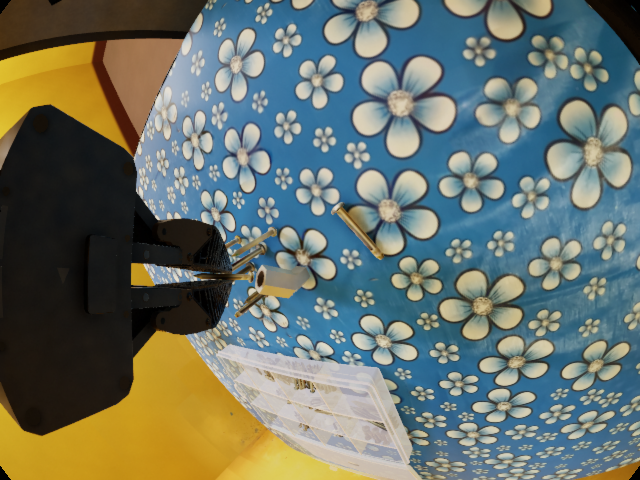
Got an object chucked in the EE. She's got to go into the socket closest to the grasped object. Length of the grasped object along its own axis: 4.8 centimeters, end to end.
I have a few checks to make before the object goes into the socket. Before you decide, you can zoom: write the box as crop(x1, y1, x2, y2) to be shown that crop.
crop(190, 230, 290, 330)
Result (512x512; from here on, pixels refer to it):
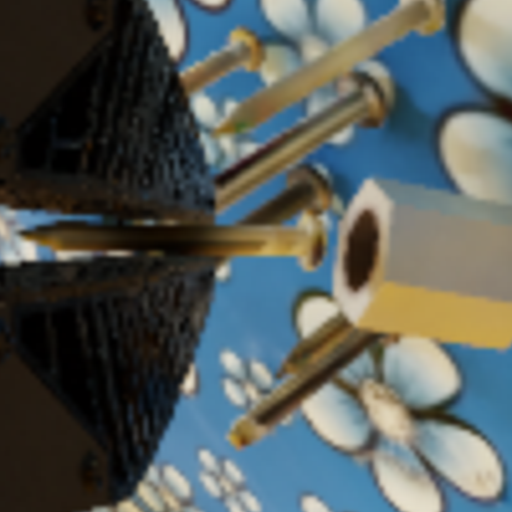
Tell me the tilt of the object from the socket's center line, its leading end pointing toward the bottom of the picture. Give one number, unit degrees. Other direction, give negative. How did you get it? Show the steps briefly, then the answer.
Leading end at [323, 241]
30 mm back along its center line: [135, 237]
If it were straight, that would be at [139, 205]
The difference has a component of 32.9 px toward the bottom of the picture
At about 6.74 px/mm, that's 32.9 / 6.74 = 4.9 mm
Its back end leans asin(4.9 / 30) = 9° that way, so its leading end points toward the top of the picture
Answer: -9
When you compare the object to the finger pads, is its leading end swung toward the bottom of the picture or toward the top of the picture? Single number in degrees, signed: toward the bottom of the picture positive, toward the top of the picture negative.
0
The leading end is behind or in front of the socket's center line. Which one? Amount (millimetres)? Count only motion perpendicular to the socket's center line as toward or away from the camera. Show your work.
Leading end at [323, 241], socket at [360, 250]
Gap along the axis ≈ 5.3 mm
Pushed straight in, it lands at [354, 247]
Its miss has a component of 7.3 px away from the viewer
Scale that way ≈ 2.36 px/mm
Offset = 7.3 / 2.36 = 3.1 mm
Answer: Behind, 3.1 mm
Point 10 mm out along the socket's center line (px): [301, 239]
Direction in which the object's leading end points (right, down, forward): [0.83, 0.07, 0.55]
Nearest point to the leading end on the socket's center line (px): [329, 244]
